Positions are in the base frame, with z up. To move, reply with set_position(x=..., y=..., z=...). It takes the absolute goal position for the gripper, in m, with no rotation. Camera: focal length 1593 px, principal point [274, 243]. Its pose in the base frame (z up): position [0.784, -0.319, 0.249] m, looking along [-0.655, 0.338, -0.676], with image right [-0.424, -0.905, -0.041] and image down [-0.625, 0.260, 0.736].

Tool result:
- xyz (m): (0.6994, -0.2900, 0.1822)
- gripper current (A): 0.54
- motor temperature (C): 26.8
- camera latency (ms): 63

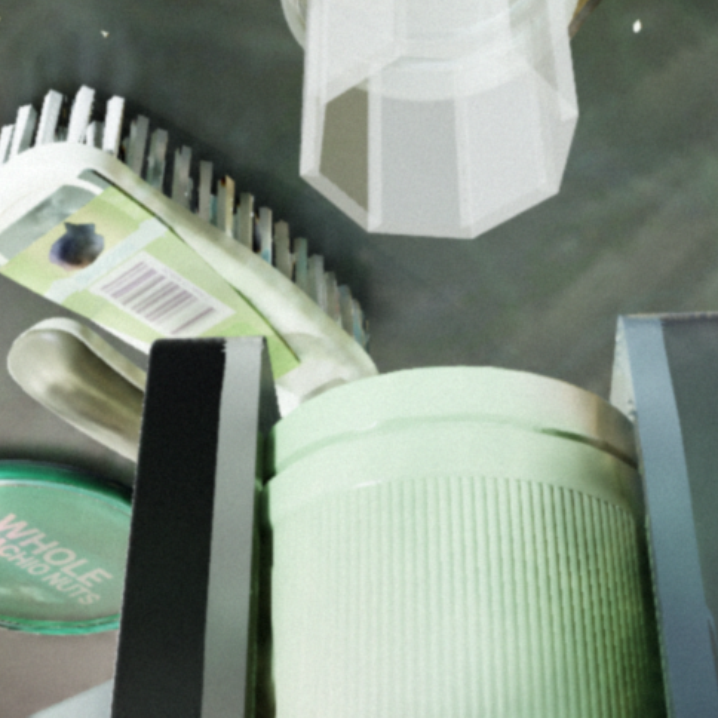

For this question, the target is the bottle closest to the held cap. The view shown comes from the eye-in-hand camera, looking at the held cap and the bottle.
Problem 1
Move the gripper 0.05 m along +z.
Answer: set_position(x=0.6994, y=-0.2900, z=0.2322)
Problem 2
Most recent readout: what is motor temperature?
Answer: 26.8 C
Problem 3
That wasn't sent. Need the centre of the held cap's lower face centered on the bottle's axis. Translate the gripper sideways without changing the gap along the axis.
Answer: set_position(x=0.7044, y=-0.2917, z=0.1822)
